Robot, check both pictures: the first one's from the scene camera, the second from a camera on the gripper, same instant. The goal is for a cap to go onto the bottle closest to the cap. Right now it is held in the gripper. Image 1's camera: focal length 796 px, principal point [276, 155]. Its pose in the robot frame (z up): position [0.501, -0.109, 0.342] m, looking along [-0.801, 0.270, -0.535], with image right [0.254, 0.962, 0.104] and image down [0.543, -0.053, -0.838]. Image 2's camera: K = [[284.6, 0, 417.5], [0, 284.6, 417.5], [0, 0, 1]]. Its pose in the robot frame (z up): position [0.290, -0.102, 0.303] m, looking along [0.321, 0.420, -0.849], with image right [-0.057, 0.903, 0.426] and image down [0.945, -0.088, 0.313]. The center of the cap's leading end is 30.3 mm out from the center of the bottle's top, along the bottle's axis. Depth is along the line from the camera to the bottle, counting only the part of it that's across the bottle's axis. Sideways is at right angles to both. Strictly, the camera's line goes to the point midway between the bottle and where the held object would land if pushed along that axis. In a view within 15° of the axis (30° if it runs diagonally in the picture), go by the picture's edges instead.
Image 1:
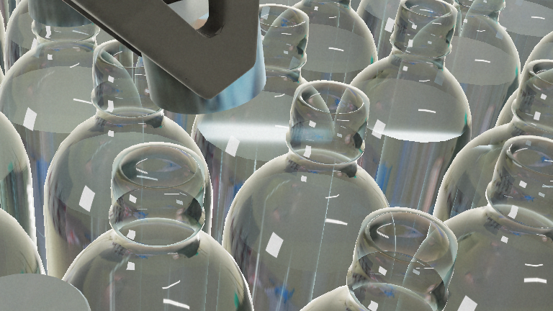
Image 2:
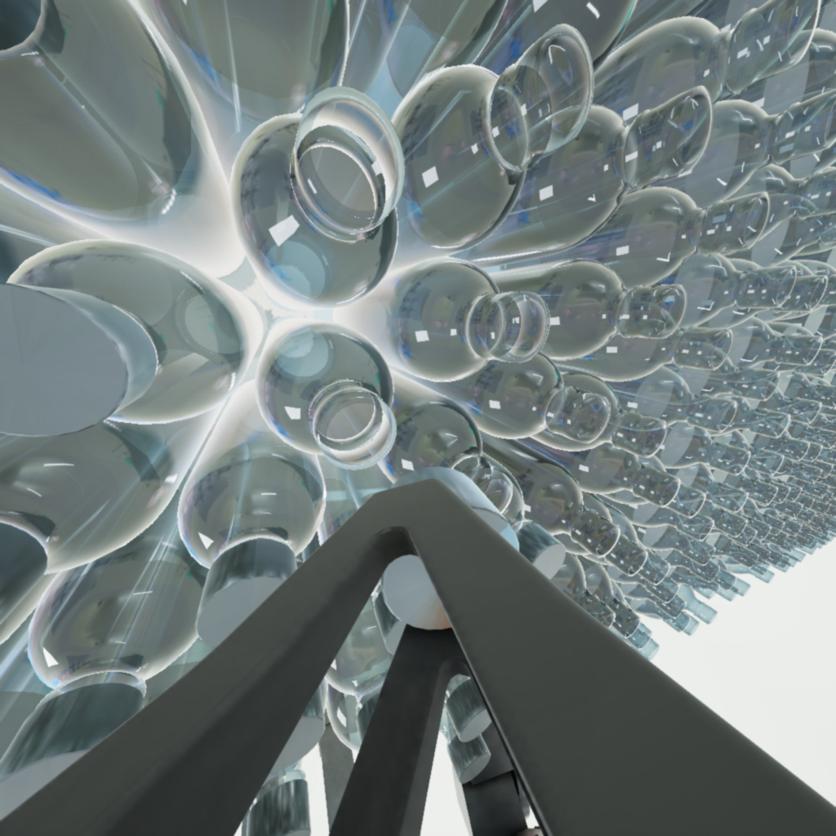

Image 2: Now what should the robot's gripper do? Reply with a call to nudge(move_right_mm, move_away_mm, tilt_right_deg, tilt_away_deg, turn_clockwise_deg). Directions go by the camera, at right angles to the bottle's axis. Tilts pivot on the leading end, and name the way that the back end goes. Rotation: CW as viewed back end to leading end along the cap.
nudge(-1.8, -14.8, 8, 8, 0)
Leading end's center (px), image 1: [207, 85]
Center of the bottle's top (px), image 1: [158, 165]
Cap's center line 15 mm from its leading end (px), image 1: [198, 27]
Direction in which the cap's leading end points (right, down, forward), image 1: [0.09, 0.84, 0.54]
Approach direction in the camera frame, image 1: [-0.10, 0.84, 0.54]
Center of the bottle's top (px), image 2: [359, 434]
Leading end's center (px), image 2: [429, 519]
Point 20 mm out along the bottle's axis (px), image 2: [380, 463]
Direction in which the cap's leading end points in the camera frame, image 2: [-0.25, -0.28, 0.93]
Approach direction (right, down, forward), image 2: [-0.43, -0.31, 0.85]
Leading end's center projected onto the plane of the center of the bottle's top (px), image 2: [387, 463]
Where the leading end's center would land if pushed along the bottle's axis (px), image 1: [201, 188]
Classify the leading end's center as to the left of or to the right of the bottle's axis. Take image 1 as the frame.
Right
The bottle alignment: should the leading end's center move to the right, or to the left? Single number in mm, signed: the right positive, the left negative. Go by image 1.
-11.3
